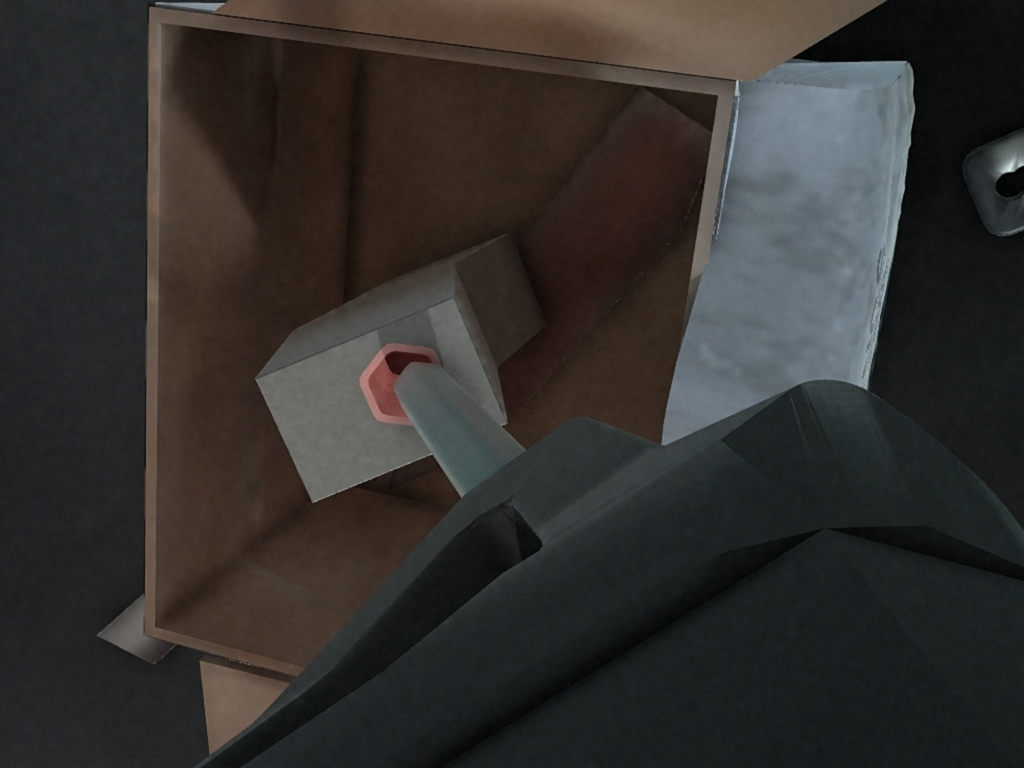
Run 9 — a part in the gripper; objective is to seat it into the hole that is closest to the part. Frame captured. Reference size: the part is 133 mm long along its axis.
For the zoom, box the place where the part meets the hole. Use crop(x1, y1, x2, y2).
crop(330, 290, 510, 470)
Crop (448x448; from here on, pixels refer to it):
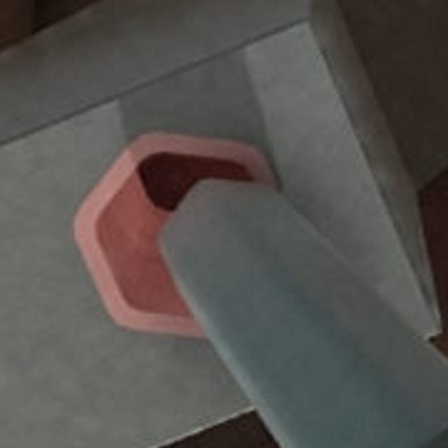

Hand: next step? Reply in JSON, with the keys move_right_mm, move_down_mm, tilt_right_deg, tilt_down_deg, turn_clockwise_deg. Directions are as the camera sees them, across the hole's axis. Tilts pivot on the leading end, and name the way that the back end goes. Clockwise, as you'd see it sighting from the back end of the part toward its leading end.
{"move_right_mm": -2.6, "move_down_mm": -0.2, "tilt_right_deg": -9, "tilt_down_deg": 2, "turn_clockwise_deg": 0}
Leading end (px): [227, 243]
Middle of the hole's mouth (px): [186, 236]
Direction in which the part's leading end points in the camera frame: [-0.20, -0.16, 0.97]
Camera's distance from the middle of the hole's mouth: 19.0 cm

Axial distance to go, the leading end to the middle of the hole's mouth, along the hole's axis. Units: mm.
Can't tell exactly from nearly end-on: roughly 0 to 12 mm. A side view would help.
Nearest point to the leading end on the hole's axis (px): [186, 240]
